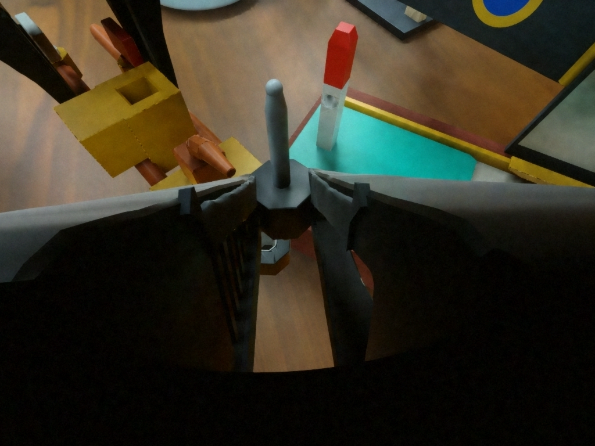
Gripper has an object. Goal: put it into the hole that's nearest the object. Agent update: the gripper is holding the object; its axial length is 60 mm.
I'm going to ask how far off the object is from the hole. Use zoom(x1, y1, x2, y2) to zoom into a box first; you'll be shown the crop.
zoom(230, 160, 330, 260)
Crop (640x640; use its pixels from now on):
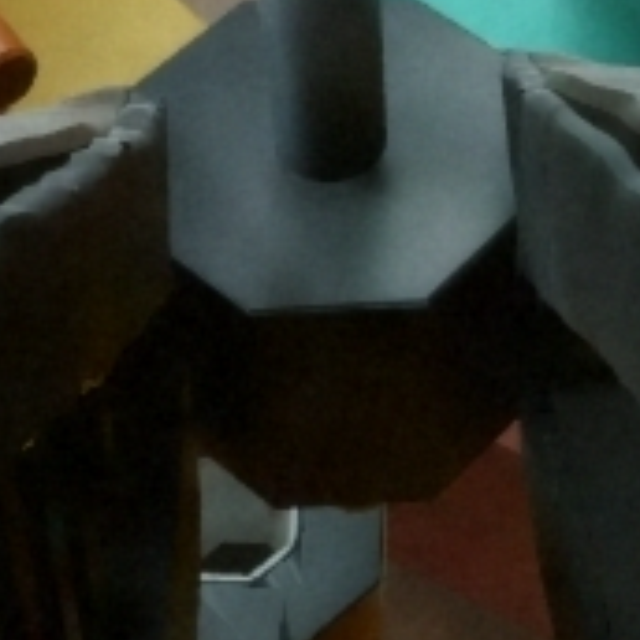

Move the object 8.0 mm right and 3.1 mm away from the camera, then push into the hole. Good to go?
Not yet. That move goes the wrong way. Swing the object's upper end 7 deg towards the camera, pivoting on its lower end. Shift the object 8.0 mm left and 3.1 mm away from the camera. Then guide it straight in.

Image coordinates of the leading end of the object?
[358, 479]

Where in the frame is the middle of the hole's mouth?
[228, 513]

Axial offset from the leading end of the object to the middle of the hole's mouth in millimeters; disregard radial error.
10.2 mm

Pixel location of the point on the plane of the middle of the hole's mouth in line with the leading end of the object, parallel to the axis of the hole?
[360, 544]

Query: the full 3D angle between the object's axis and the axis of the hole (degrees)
7 deg
